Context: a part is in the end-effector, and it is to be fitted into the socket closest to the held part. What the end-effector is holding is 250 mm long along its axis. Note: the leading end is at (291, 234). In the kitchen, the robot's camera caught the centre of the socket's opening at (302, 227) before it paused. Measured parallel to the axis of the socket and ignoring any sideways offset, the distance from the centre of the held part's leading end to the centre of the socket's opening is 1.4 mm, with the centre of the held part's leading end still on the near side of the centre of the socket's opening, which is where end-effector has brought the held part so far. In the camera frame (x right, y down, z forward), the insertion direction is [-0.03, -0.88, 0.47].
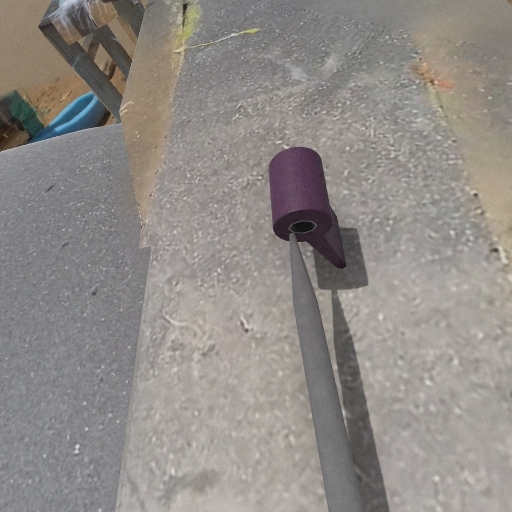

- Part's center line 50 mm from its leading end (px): (321, 386)
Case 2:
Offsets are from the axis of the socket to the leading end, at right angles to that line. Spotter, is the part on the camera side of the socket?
No
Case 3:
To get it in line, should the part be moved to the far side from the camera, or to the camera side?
To the camera side, 1.5 mm.
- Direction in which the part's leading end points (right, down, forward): [-0.13, -0.93, 0.34]
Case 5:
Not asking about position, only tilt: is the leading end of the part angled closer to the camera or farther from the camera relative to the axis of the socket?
Closer
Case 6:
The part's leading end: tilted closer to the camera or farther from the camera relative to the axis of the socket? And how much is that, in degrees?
Closer, 9°
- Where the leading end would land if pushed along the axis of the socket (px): (291, 230)
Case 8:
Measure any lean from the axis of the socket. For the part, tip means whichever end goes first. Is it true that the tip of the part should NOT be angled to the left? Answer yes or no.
yes
